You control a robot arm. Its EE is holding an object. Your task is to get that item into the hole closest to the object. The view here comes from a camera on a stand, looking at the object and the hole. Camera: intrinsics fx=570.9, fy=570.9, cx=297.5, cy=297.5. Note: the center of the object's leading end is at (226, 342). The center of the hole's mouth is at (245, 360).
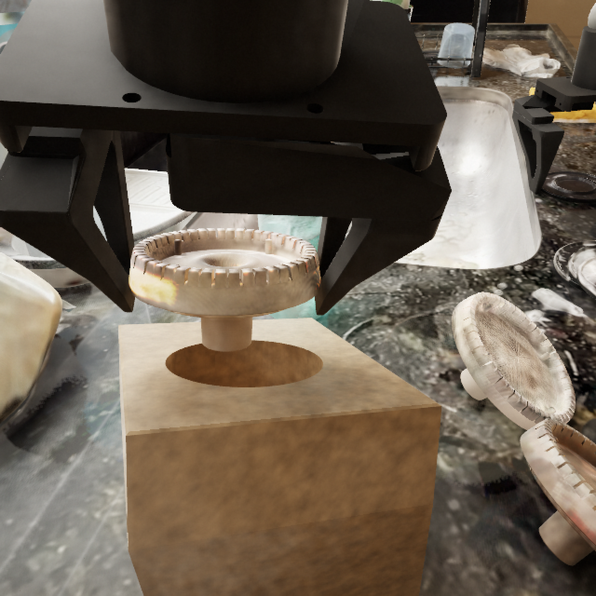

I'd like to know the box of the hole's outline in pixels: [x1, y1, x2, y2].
[165, 340, 323, 387]

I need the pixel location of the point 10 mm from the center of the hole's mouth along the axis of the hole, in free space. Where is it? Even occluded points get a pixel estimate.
(245, 335)

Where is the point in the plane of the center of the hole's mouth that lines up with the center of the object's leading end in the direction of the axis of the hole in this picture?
(226, 360)

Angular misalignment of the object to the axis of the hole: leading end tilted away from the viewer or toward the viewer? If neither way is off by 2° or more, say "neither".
Away

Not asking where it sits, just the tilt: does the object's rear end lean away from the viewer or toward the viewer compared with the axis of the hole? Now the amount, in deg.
Toward, 8°

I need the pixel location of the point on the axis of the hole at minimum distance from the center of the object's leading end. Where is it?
(245, 342)

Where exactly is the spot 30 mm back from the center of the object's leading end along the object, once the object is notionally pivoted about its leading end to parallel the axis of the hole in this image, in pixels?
(228, 265)

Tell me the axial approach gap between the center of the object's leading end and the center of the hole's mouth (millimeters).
7 mm
